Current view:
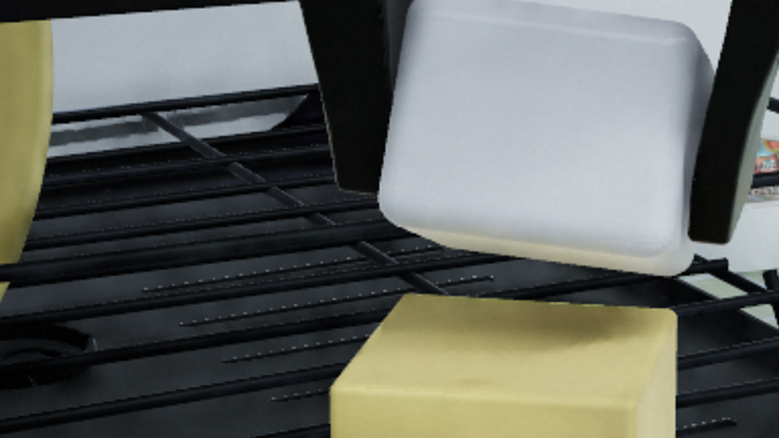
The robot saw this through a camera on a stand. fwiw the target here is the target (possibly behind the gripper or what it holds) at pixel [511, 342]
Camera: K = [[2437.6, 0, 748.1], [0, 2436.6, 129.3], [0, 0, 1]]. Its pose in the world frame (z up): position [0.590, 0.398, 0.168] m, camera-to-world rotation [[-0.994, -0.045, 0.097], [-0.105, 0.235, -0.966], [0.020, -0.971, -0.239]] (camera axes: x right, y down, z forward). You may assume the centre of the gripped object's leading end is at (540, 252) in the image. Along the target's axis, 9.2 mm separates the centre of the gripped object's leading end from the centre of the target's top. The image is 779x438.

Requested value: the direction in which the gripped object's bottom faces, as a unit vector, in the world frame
[0.08, 0.36, -0.93]
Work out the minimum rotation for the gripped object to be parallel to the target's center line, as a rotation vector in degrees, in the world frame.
[-21, 5, 0]
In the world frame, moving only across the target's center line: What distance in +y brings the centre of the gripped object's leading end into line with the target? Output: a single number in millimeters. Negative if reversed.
5.6
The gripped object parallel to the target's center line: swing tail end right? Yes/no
No
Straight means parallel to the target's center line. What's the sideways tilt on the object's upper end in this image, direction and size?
Right, 8°
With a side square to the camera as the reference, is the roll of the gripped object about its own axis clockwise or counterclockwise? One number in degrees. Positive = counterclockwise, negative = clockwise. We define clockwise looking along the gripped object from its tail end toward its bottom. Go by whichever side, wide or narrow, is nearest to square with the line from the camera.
-9
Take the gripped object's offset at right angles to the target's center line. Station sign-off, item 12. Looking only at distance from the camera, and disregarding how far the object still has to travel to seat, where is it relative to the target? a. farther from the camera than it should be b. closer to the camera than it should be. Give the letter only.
a
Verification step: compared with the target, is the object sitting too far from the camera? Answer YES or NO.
YES
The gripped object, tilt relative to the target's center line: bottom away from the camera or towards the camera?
Towards
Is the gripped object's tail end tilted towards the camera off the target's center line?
No
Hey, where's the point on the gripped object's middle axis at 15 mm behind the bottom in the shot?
(559, 126)
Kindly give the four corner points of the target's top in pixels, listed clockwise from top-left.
(402, 290), (678, 304), (636, 401), (326, 384)
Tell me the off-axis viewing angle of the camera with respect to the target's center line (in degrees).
71
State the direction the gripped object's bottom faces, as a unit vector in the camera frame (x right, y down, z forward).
[-0.13, 0.98, -0.12]
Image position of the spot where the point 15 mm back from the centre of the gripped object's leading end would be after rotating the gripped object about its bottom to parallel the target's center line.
(540, 127)
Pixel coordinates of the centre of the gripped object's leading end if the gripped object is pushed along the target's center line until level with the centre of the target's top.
(540, 328)
